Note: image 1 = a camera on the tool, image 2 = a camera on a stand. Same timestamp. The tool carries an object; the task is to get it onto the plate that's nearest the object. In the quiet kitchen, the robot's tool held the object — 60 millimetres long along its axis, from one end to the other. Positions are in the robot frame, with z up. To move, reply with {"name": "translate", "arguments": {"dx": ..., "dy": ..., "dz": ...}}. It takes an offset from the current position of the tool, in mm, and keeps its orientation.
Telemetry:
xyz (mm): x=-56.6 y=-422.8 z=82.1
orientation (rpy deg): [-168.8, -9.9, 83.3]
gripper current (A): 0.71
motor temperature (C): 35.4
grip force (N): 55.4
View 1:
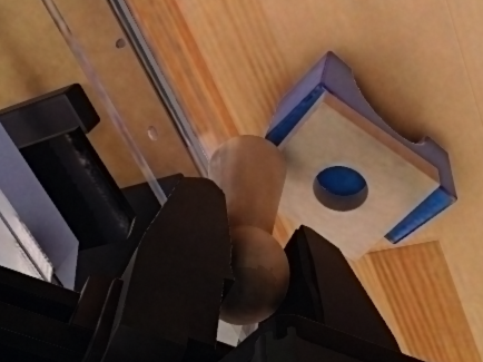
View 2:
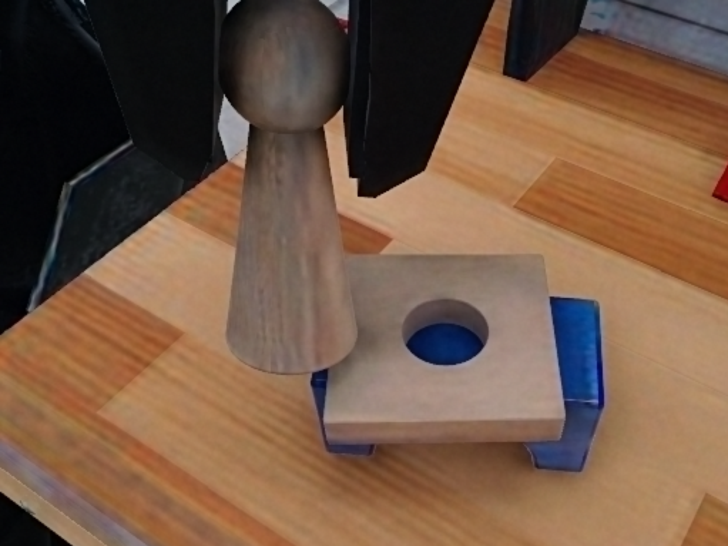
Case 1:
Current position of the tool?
x=-56.6 y=-422.8 z=82.1

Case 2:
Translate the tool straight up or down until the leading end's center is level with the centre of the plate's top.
{"name": "translate", "arguments": {"dx": 0.0, "dy": 0.0, "dz": -8.0}}

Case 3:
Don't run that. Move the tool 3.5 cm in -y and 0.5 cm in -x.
{"name": "translate", "arguments": {"dx": -5.0, "dy": -35.0, "dz": 0.0}}
